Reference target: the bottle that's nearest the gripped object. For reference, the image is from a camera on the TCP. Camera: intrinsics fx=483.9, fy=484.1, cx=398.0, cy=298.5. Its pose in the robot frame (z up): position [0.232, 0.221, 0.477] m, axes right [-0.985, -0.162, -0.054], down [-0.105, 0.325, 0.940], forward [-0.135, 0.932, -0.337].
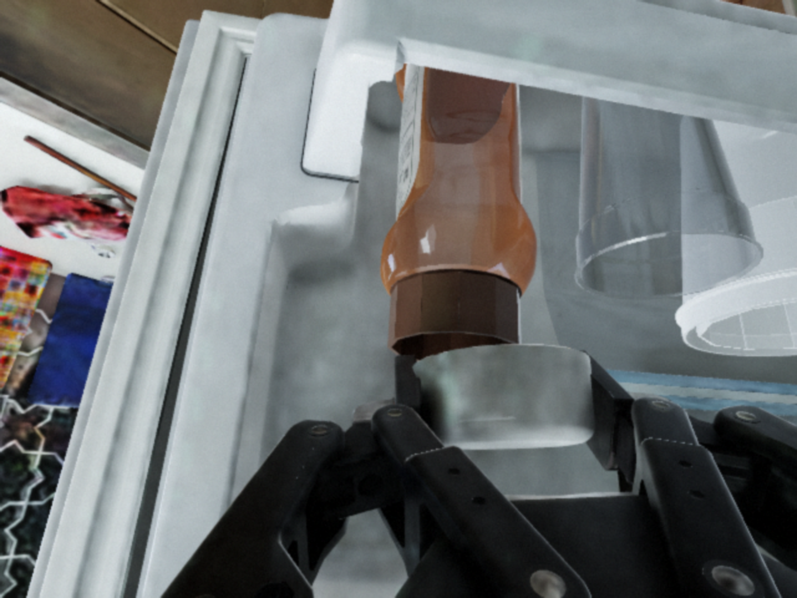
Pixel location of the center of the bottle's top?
x=453, y=350
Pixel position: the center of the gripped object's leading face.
x=497, y=365
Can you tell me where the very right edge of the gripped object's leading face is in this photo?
x=588, y=361
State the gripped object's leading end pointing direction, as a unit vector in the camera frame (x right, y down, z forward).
[-0.01, -0.94, 0.34]
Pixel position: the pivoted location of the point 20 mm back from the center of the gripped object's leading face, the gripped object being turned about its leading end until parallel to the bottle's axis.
x=498, y=431
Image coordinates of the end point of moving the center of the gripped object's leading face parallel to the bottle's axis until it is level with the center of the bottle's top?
x=497, y=338
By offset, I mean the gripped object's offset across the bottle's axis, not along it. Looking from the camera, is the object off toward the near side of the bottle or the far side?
Near side
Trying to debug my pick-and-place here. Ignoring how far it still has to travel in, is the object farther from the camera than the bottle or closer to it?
Closer
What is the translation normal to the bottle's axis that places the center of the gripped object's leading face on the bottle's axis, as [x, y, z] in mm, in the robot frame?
[8.7, 21.2, 0.0]
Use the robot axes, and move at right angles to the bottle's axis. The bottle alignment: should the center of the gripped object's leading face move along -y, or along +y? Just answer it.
+y
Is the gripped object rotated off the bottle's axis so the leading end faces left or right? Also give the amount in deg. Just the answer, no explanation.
left, 4°
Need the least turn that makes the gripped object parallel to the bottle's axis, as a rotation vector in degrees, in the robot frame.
[-1, 4, 0]
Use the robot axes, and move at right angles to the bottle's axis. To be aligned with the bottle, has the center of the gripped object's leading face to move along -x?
no
